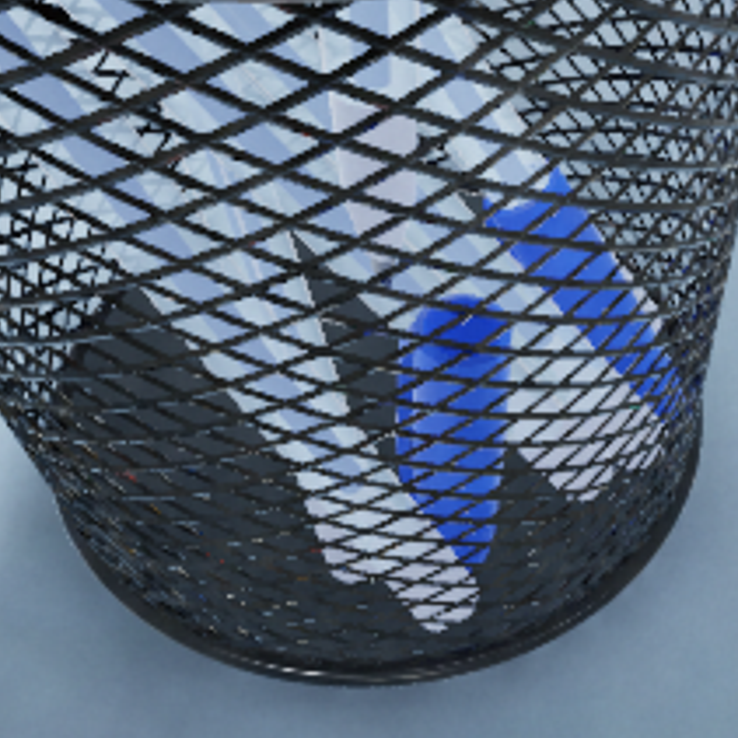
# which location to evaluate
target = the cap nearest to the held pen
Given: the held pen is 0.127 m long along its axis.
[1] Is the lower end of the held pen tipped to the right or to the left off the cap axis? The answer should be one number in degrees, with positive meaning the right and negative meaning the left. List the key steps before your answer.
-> Lower end at (385,294)
30 mm back along its center line: (369,24)
If it were straight, that would be at (373,25)
The difference has a component of 4.0 px to the left
At about 13.42 px/mm, that's 4.0 / 13.42 = 0.3 mm
Its top leans asin(0.3 / 30) = 1° that way, so its lower end points to the right
So: 1

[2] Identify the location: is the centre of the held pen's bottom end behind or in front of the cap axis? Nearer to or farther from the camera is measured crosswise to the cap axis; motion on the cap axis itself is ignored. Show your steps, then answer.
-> Lower end at (385,294), cap at (463,327)
Gap along the axis ≈ 1.2 mm
Pushed straight in, it lands at (385,302)
Its miss has a component of 25.6 px away from the viewer
Scale that way ≈ 7.75 px/mm
Offset = 25.6 / 7.75 = 3.3 mm
So: Behind

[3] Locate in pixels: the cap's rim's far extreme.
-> (462,298)

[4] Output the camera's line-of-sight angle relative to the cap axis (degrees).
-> 42
